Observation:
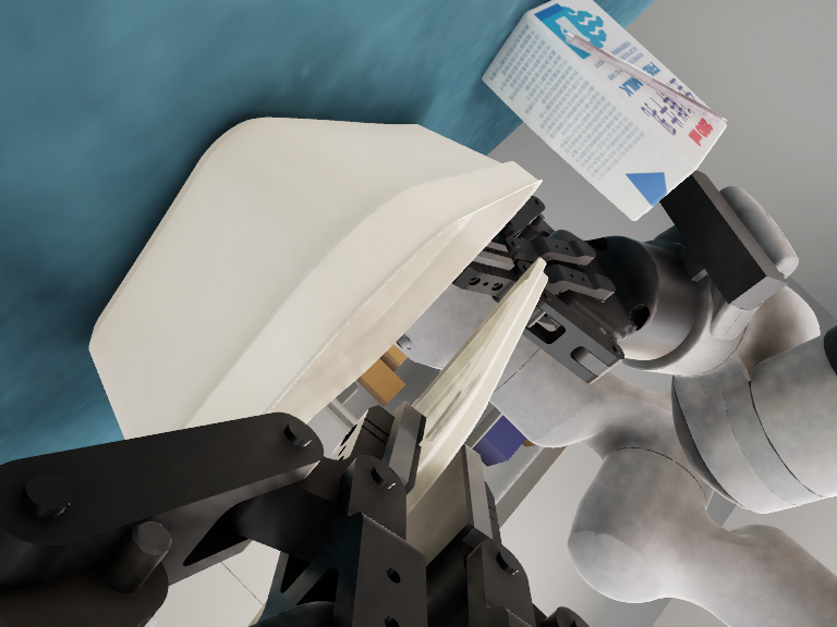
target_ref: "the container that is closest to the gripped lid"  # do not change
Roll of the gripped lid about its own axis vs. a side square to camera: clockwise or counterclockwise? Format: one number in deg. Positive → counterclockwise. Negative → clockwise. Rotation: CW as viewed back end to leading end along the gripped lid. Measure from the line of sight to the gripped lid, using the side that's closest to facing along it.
32
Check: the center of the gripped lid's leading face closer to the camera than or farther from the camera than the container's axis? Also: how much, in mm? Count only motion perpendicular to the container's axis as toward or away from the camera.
Unclear from this view: somewhere between 3.0 mm closer and 17.0 mm farther. A closer look or another angle would help.
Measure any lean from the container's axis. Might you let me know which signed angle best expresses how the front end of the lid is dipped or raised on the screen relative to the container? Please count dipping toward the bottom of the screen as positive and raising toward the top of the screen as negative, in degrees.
+5°
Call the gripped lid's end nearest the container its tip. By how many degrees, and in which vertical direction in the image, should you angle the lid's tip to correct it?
5° up
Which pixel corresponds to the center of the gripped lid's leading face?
(409, 423)
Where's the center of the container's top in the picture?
(390, 325)
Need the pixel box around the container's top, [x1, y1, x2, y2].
[125, 172, 552, 574]
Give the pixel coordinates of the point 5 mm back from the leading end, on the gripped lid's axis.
(419, 431)
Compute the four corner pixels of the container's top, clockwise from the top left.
(421, 233), (552, 172), (378, 359), (125, 574)
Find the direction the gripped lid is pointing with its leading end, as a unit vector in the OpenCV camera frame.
[-0.77, -0.63, 0.05]
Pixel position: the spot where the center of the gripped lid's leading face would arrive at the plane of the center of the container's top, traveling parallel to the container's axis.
(352, 366)
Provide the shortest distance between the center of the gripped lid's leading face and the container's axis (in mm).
22.5
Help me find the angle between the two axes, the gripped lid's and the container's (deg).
5
